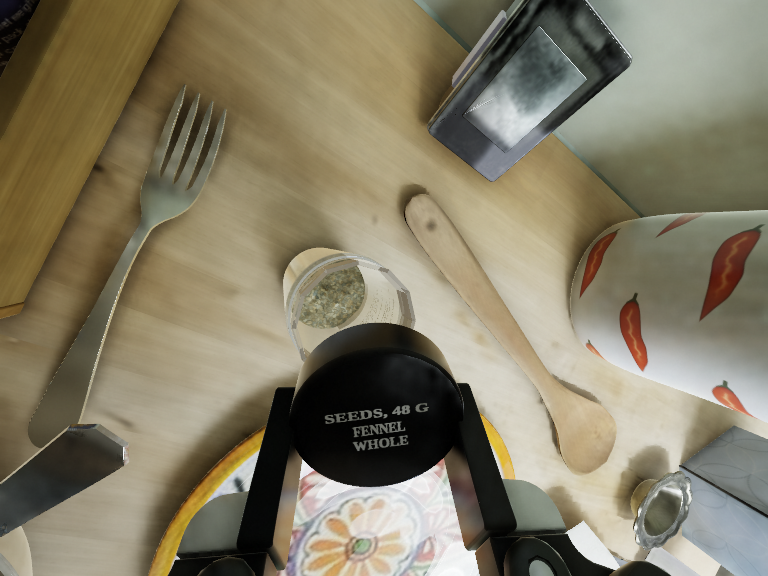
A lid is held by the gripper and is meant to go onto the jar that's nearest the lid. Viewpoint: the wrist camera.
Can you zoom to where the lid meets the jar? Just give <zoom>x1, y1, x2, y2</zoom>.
<zoom>160, 200, 500, 540</zoom>
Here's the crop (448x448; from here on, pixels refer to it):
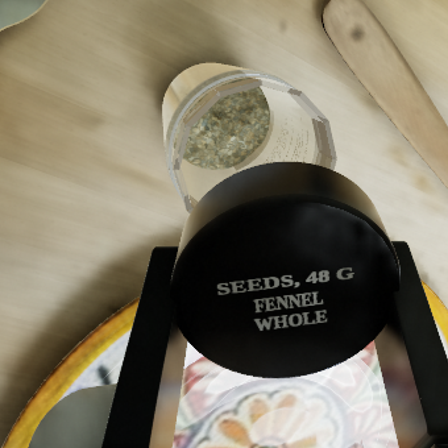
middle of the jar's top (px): x=260, y=163
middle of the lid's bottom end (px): x=284, y=252
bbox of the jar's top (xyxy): [175, 82, 335, 242]
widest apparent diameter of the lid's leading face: 204 px
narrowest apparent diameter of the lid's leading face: 167 px
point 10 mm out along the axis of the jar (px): x=271, y=175
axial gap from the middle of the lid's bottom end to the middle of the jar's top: 1.12 cm
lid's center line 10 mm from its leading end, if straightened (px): x=298, y=275
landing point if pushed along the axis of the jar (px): x=271, y=232
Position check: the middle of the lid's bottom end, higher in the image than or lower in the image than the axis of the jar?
lower
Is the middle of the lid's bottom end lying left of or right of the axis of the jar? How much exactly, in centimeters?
right, 0.26 cm
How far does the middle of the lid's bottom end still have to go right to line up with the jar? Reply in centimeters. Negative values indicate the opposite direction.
-0.26
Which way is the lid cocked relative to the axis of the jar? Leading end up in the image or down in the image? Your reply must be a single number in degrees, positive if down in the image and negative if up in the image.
-11
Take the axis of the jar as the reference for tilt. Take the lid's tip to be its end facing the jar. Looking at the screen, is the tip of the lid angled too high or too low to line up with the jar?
Too high
